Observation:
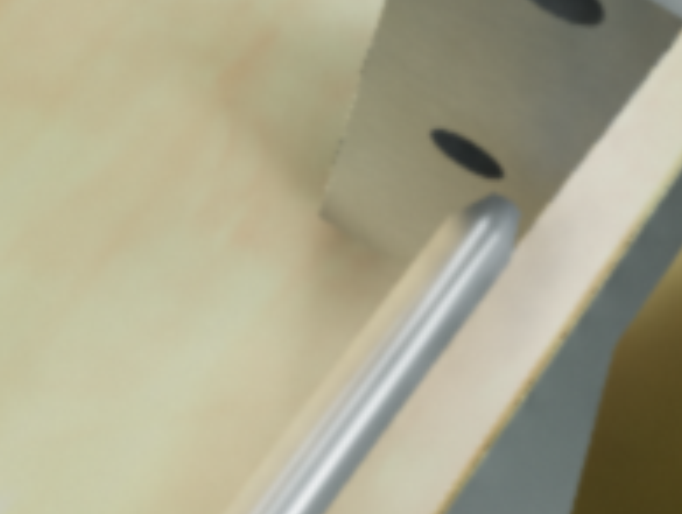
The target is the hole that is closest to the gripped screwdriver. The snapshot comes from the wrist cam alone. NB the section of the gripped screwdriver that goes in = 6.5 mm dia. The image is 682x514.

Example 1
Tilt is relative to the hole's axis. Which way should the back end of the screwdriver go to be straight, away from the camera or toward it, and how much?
Away from the camera, 4.9 degrees.
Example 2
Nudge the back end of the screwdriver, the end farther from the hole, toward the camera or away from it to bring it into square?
Away from it
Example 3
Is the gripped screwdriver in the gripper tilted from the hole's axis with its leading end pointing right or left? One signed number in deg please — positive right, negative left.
4.4
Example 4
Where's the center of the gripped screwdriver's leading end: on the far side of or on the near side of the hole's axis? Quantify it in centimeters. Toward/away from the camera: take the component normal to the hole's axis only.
Near side, 0.38 cm
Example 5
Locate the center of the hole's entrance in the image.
(466, 154)
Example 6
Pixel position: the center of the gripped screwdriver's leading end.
(505, 205)
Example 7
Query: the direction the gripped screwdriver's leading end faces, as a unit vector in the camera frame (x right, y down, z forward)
[0.60, -0.73, 0.32]
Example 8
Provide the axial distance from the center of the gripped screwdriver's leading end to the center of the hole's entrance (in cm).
0.33 cm
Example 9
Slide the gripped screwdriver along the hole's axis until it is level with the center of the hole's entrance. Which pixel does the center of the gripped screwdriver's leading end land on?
(524, 174)
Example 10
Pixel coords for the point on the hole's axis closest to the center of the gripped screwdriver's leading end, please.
(447, 184)
